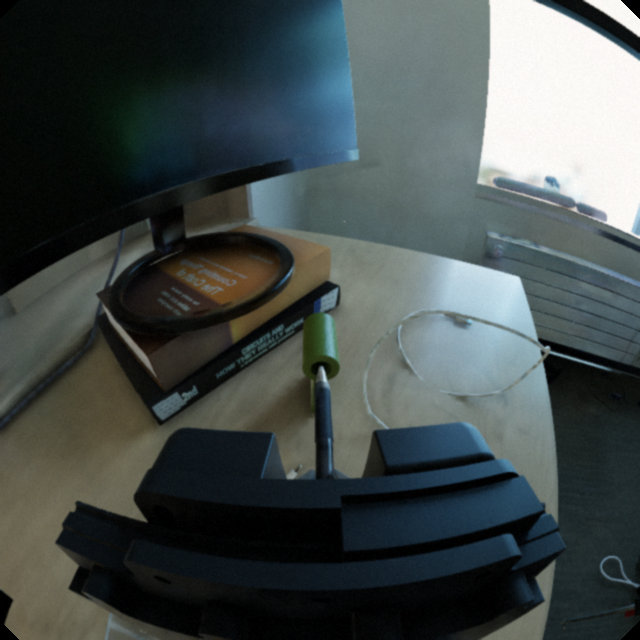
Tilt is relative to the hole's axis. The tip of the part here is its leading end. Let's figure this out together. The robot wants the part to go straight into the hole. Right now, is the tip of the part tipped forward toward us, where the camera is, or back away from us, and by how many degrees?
Forward toward us, 1.9 degrees.
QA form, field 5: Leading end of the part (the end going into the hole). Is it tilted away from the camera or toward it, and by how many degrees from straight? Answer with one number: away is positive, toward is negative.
-1.9°
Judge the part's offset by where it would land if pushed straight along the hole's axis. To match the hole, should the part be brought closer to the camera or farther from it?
Farther
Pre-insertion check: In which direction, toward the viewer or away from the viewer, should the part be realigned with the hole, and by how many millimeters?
Away from the viewer, 9.9 mm
